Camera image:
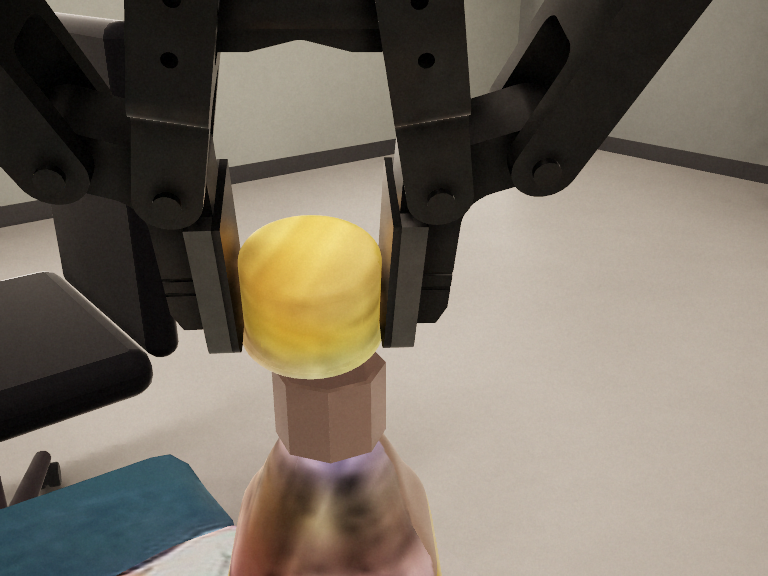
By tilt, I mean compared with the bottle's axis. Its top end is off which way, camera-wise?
Toward the camera.

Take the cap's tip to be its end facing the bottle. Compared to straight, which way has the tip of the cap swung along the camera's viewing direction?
Away from the camera

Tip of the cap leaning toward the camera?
No

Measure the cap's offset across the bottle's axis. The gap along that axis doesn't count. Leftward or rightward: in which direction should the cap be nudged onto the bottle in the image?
Rightward

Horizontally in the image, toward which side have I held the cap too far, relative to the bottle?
The left.
